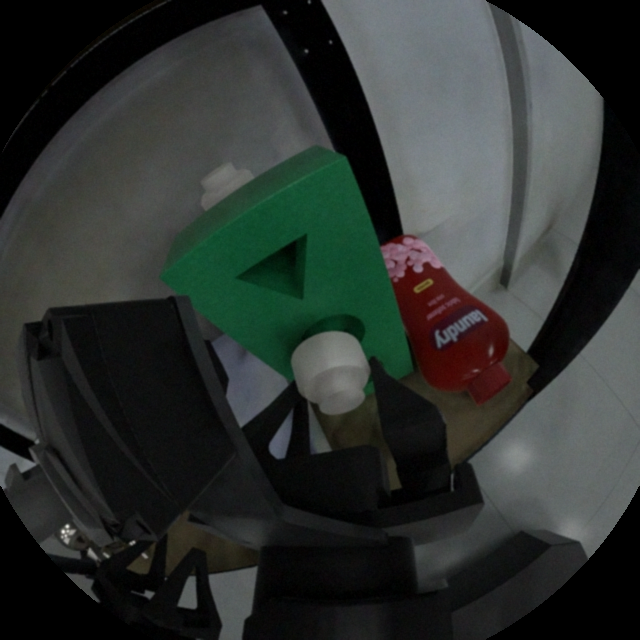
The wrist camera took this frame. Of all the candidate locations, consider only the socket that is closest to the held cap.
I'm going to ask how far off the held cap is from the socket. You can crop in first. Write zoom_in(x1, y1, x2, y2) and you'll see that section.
zoom_in(220, 290, 370, 440)
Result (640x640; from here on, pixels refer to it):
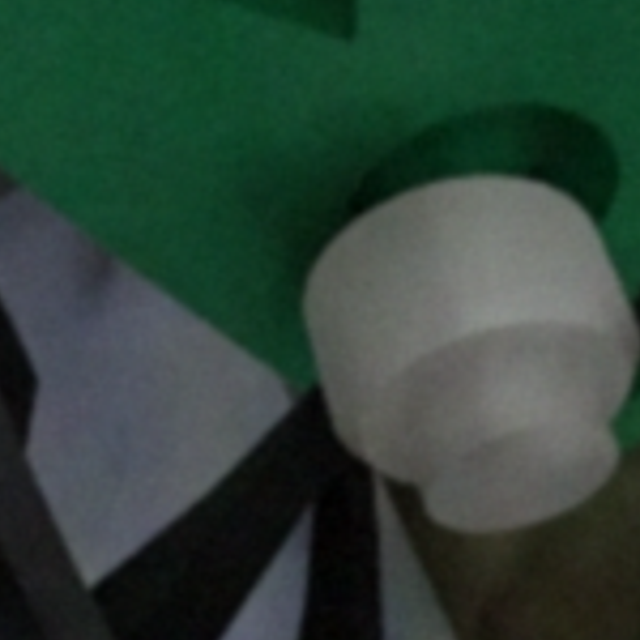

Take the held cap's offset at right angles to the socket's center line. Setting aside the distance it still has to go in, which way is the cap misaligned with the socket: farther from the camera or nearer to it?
Nearer

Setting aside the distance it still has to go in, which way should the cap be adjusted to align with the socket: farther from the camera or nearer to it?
Farther

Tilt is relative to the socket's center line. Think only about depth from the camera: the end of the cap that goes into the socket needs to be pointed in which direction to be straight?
Toward the camera

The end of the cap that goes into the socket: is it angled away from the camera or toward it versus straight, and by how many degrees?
Away from the camera, 5°

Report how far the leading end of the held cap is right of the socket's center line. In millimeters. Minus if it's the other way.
-8.2
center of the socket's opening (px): (484, 213)
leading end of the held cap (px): (456, 290)
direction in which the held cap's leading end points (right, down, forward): [-0.24, -0.65, 0.72]
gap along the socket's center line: 12.9 mm
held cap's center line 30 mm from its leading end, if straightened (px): (523, 466)
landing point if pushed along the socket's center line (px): (431, 224)
